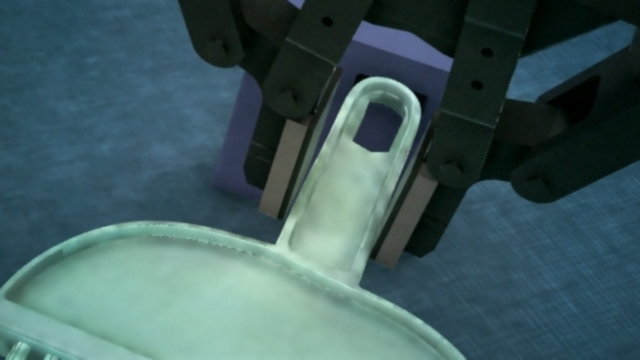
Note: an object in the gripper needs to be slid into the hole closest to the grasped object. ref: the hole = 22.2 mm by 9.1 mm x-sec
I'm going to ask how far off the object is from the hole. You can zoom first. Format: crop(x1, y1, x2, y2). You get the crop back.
crop(220, 0, 530, 310)
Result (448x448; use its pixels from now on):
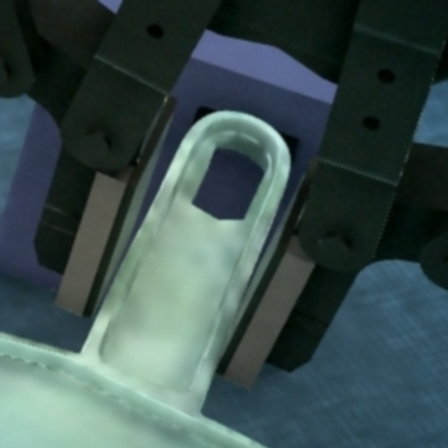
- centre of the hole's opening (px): (245, 140)
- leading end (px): (249, 130)
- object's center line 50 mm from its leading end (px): (180, 293)
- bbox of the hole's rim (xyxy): [185, 104, 306, 176]
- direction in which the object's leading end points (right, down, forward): [0.28, -0.62, 0.73]
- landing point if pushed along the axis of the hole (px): (250, 124)
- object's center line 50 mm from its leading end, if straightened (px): (212, 286)

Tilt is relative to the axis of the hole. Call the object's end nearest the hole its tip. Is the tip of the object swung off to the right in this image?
Yes.

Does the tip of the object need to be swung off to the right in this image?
No.

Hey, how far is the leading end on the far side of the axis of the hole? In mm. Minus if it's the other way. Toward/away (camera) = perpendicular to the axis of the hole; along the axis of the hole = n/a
-4.1

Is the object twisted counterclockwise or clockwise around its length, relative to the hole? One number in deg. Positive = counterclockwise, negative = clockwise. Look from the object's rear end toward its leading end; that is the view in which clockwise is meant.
-2

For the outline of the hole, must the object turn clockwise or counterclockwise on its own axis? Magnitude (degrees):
counterclockwise, 2°

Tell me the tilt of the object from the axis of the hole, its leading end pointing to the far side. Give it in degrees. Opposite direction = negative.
-4
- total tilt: 7°
